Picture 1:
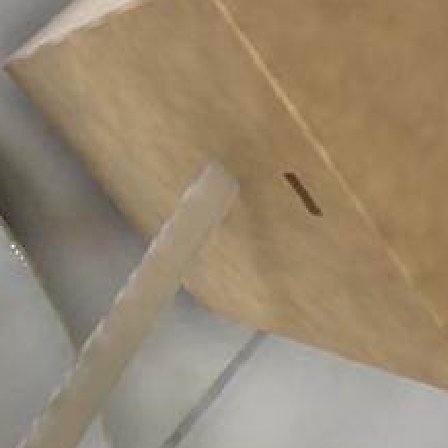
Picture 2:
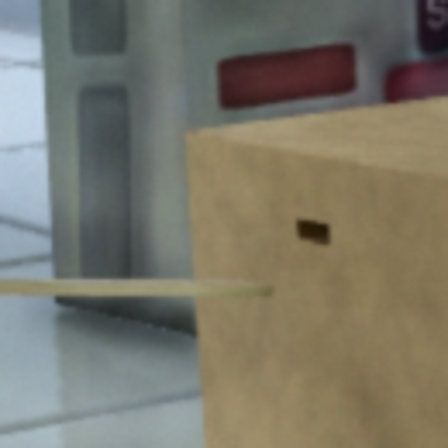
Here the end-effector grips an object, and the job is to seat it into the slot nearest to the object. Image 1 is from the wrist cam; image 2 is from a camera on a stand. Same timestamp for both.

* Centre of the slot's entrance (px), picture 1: (303, 194)
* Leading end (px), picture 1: (225, 172)
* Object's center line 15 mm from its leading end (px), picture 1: (157, 276)
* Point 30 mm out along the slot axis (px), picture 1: (115, 390)
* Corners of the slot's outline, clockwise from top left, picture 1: (281, 172), (293, 172), (324, 216), (312, 215)
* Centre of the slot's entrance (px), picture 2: (313, 232)
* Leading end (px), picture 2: (261, 289)
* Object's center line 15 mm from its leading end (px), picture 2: (143, 287)
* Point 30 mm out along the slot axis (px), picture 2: (51, 271)
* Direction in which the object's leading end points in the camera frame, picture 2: [0.82, 0.00, 0.57]
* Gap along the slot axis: 3.2 mm
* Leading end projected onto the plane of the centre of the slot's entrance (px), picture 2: (287, 285)
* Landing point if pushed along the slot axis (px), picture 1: (243, 154)
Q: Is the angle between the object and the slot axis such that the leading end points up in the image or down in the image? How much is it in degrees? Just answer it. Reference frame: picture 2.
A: 8° down
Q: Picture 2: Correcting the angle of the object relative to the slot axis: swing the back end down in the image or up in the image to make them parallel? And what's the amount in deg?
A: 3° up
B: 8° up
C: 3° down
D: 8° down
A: D
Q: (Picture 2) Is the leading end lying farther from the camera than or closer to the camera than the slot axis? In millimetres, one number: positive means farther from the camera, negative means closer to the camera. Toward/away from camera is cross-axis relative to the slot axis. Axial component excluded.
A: 7.1
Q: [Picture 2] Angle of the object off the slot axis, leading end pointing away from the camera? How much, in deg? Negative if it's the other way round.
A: 9
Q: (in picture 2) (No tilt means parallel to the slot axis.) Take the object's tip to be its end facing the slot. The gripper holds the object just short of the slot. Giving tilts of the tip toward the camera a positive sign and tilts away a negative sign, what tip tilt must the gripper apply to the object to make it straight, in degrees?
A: +9°
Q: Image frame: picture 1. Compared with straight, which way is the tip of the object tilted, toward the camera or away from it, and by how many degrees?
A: Away from the camera, 6°
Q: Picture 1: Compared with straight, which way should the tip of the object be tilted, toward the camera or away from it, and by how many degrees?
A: Toward the camera, 6°
